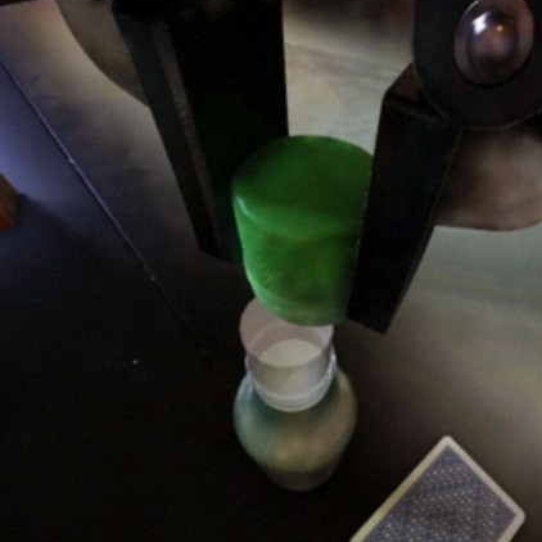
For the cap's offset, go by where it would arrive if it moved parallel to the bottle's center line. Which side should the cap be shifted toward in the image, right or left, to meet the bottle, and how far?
Left, 6.1 mm
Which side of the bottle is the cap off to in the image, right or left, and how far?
Right, 6.1 mm
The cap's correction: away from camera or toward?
Toward the camera.
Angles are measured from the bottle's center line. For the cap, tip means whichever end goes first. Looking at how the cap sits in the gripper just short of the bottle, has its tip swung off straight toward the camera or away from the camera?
Its tip has swung 3.3° toward the camera.
